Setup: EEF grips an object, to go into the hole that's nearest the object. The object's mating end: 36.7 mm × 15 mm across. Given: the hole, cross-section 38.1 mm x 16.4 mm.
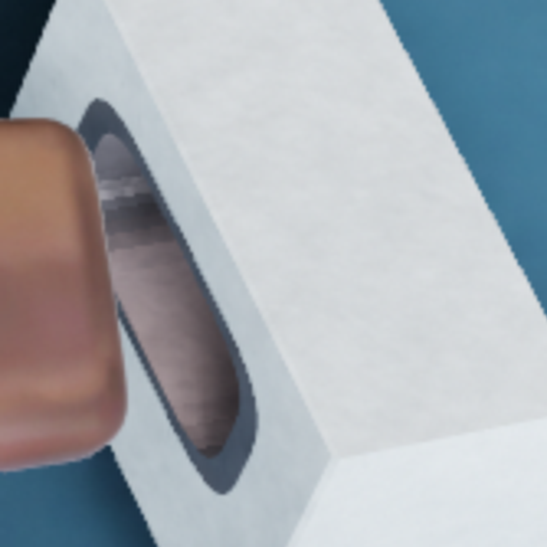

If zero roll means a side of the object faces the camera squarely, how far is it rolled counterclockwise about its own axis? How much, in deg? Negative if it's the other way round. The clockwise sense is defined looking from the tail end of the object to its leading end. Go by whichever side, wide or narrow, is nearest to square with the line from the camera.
+12

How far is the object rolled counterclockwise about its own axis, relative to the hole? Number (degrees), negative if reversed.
-23

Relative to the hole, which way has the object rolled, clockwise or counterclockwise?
clockwise

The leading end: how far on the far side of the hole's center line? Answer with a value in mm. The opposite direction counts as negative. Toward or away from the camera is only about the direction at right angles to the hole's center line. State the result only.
-11.0

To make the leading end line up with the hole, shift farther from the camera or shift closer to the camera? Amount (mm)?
farther, 11.0 mm

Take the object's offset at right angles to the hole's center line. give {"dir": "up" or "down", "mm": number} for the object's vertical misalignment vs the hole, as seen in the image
{"dir": "up", "mm": 2.0}

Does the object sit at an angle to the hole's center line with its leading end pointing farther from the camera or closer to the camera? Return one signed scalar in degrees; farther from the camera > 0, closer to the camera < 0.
-8

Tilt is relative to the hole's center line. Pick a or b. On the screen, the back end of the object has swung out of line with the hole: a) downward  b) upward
b

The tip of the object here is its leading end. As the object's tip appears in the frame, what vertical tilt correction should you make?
Tip tilted up

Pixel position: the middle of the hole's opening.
(159, 294)

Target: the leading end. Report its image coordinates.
(103, 285)

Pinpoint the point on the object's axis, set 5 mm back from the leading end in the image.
(56, 289)

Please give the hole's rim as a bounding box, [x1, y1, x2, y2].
[83, 134, 238, 458]

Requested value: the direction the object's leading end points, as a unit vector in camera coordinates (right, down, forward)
[0.90, -0.07, 0.42]

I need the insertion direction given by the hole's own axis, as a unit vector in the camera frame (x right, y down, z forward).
[0.82, -0.15, 0.55]

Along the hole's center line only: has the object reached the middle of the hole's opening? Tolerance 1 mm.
no

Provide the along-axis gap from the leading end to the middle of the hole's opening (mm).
11.5 mm

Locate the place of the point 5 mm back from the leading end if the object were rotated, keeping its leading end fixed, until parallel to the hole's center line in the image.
(60, 293)

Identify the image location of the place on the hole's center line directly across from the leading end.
(61, 312)

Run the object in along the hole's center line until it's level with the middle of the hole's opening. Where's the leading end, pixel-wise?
(201, 268)
